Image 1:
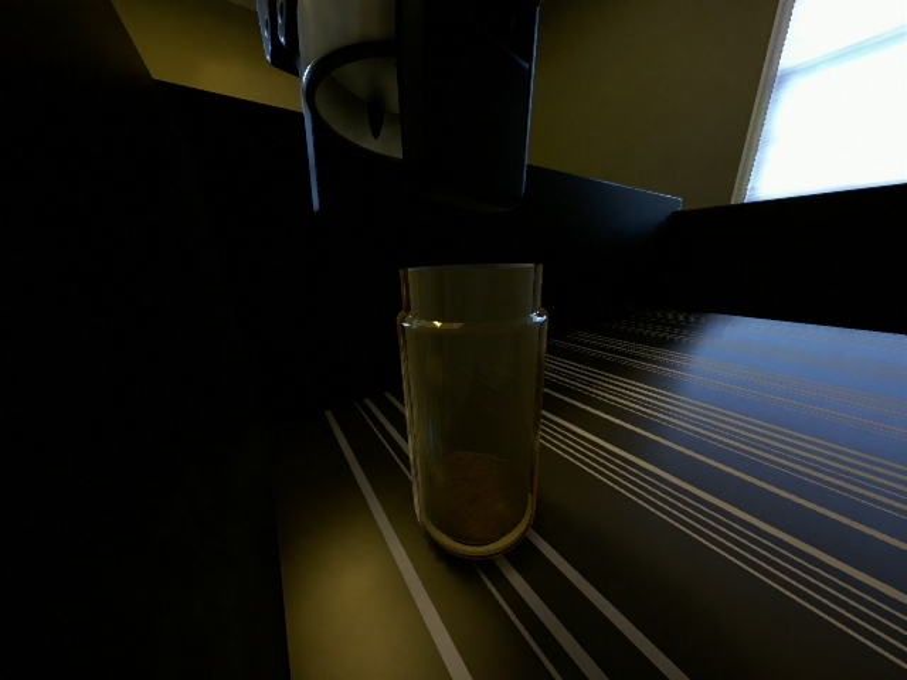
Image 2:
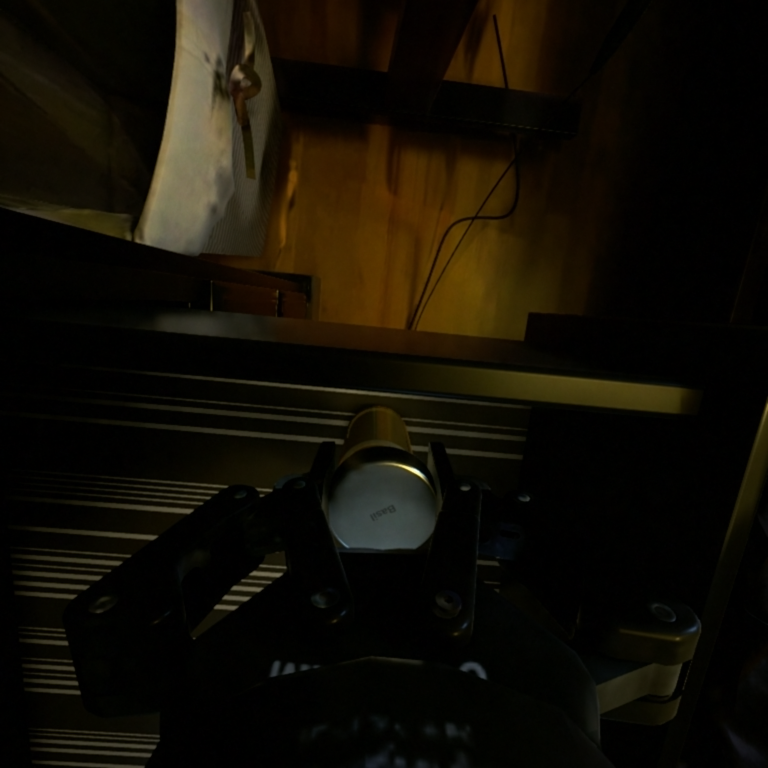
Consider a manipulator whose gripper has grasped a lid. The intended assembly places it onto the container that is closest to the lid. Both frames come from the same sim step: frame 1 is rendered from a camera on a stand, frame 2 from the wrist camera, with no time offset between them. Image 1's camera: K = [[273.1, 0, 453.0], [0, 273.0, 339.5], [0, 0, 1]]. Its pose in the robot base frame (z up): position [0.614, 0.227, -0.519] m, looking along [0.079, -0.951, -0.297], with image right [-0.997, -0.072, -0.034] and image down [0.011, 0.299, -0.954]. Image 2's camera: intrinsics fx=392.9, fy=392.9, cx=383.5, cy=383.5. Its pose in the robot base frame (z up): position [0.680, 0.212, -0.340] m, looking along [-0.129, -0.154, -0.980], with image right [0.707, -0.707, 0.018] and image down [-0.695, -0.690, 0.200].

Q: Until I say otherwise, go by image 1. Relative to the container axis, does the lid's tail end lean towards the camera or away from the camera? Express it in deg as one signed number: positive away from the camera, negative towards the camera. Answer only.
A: 4
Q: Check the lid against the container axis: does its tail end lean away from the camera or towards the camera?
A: Away
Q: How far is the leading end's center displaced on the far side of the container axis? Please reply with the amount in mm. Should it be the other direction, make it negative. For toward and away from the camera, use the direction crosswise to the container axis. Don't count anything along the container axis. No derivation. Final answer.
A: -6.9
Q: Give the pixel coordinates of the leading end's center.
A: (416, 127)
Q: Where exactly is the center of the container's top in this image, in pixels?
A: (470, 306)
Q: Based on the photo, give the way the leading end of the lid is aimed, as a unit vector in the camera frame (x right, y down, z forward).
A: [-0.04, 0.97, 0.23]
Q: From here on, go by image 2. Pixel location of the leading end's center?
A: (382, 493)
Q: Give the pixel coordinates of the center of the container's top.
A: (376, 479)
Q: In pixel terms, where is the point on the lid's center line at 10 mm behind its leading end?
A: (382, 507)
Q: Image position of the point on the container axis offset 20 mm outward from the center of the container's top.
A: (376, 498)
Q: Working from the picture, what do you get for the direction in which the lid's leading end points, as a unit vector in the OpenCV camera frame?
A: [-0.02, -0.30, 0.95]
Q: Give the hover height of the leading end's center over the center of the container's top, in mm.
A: 42.0 mm
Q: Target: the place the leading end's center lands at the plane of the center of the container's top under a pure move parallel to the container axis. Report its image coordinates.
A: (381, 455)
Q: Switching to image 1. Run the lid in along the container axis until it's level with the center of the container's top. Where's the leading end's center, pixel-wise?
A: (428, 312)
